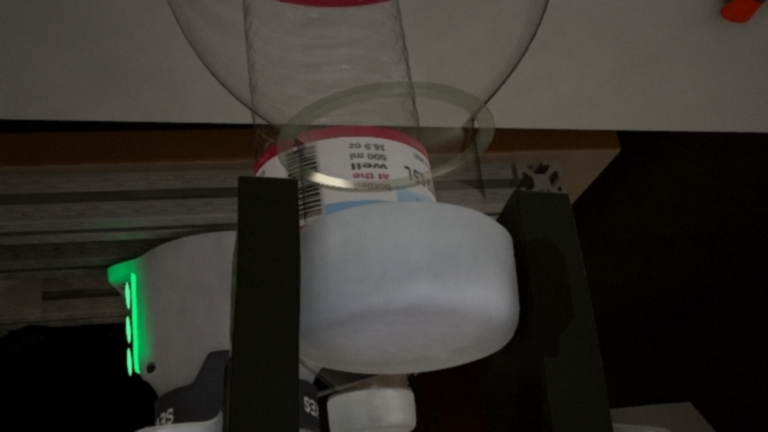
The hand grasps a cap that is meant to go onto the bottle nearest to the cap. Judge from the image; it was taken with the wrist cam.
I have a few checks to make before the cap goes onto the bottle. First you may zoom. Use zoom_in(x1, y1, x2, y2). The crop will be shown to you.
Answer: zoom_in(190, 52, 570, 432)
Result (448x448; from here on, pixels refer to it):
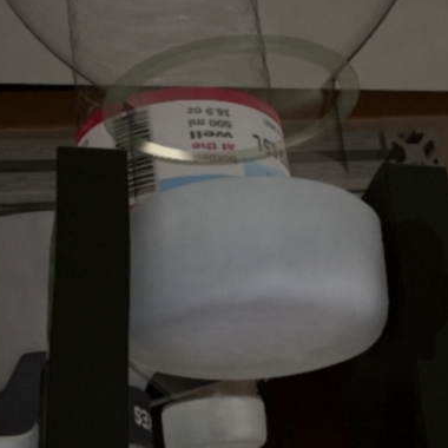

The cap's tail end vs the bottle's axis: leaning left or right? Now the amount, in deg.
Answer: 3° left

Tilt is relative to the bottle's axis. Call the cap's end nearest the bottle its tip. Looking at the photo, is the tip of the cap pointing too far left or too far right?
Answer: It's pointing too far right.

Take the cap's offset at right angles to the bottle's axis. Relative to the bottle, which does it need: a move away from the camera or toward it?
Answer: toward

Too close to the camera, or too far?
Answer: Too far.

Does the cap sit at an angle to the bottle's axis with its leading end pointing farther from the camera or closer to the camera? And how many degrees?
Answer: 4° farther

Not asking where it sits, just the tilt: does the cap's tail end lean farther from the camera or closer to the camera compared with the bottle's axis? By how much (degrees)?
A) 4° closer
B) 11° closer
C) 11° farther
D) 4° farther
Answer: A
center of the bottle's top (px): x=242, y=196
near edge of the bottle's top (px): x=236, y=149
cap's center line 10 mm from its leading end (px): x=249, y=329
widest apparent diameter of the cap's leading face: 273 px
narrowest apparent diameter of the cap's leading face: 114 px
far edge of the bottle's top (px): x=247, y=233
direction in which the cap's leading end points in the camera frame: [-0.05, -0.89, 0.46]
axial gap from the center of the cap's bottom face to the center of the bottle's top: 3.8 mm
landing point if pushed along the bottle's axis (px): x=239, y=204
